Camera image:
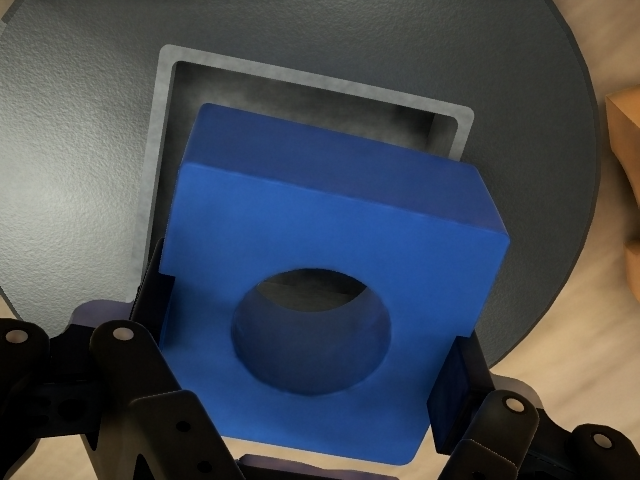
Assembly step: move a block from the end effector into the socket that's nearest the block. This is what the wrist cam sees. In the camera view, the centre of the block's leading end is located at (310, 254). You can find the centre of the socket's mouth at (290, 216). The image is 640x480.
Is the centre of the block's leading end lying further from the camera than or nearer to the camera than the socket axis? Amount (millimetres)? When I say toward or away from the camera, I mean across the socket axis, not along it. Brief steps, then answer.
Leading end at (310, 254), socket at (290, 216)
Gap along the axis ≈ 4.6 mm
Pushed straight in, it lands at (309, 246)
Its miss has a component of 30.7 px further from the camera
Scale that way ≈ 3.02 px/mm
Offset = 30.7 / 3.02 = 10.2 mm
=> Further, 10.2 mm
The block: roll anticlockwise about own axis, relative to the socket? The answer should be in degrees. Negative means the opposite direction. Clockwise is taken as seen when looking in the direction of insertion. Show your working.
Across its leading end, its midline runs from (176, 226) to (437, 281)
Matched to the socket, that would run from (176, 228) to (437, 279)
So it's rolled about 1° clockwise
=> -1
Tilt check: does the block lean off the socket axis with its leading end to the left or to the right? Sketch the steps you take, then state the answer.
Leading end at (310, 254)
30 mm back along its center line: (310, 316)
If it were straight, that would be at (316, 319)
The difference has a component of 6.0 px to the left
At about 4.02 px/mm, that's 6.0 / 4.02 = 1.5 mm
Its rear end leans asin(1.5 / 30) = 3° that way, so its leading end points to the right
=> Right
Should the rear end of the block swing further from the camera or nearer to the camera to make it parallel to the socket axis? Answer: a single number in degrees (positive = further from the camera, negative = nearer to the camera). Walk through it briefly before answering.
Leading end at (310, 254)
30 mm back along its center line: (310, 316)
If it were straight, that would be at (316, 319)
The difference has a component of 2.9 px nearer to the camera
At about 3.21 px/mm, that's 2.9 / 3.21 = 0.9 mm
Its rear end leans asin(0.9 / 30) = 2° that way, so its leading end points further from the camera
=> +2
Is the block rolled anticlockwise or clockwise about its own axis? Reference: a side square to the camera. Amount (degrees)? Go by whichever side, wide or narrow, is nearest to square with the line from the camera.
Clockwise, 14°
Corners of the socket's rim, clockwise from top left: (172, 57), (462, 117), (383, 341), (136, 305)
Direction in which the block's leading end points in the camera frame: [-0.01, -0.50, 0.87]
